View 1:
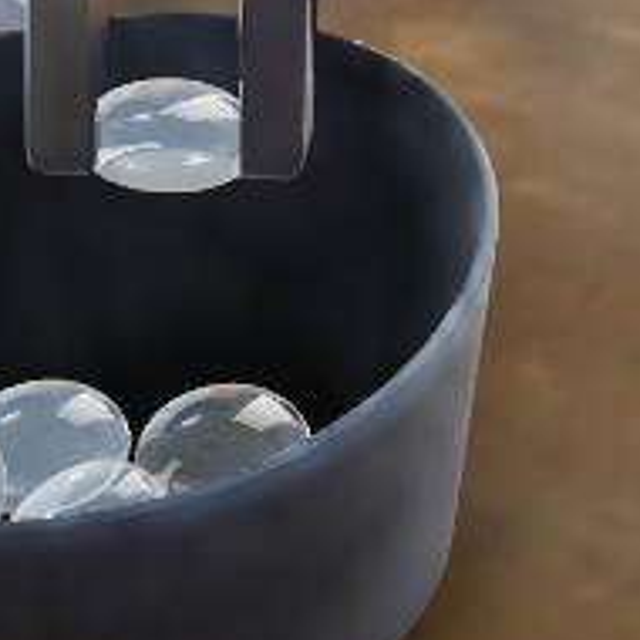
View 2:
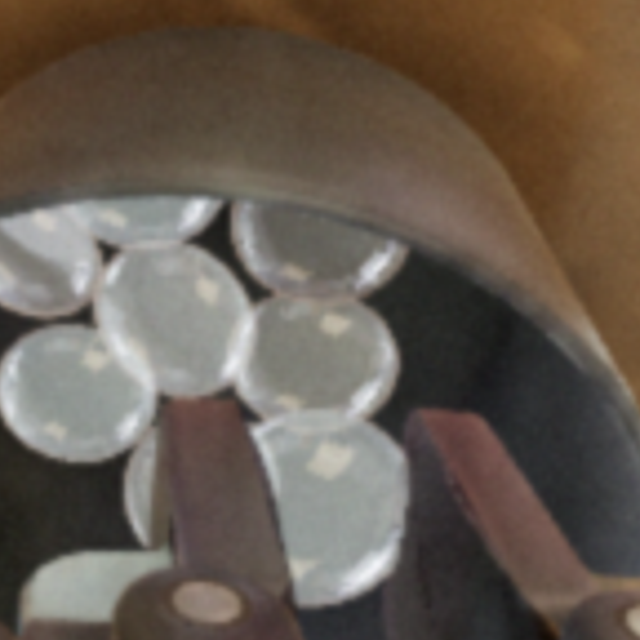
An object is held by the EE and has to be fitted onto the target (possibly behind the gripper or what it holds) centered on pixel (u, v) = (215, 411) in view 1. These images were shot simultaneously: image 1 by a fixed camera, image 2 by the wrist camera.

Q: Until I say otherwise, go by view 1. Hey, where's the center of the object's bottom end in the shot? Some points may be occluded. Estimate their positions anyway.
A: (168,169)

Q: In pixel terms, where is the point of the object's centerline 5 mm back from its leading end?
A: (169,124)

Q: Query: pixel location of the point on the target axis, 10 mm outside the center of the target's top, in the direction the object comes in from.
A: (200,338)

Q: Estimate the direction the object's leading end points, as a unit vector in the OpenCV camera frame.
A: [-0.04, 0.93, 0.36]

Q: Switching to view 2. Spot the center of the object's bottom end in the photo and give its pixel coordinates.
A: (305,487)

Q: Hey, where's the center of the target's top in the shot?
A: (318,260)

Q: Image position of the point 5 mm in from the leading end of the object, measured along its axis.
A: (313,517)

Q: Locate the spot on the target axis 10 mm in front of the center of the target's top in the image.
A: (314,323)

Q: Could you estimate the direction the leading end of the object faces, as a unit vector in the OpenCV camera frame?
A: [0.00, -0.37, 0.93]

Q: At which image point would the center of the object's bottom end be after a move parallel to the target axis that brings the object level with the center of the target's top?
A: (320,262)

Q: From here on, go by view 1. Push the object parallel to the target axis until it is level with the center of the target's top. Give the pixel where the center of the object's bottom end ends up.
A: (216,412)

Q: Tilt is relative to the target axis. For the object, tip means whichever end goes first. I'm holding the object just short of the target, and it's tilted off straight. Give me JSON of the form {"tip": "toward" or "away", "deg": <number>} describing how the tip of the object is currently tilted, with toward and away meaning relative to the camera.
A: {"tip": "toward", "deg": 14}

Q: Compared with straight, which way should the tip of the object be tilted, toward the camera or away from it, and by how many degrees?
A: Away from the camera, 14°
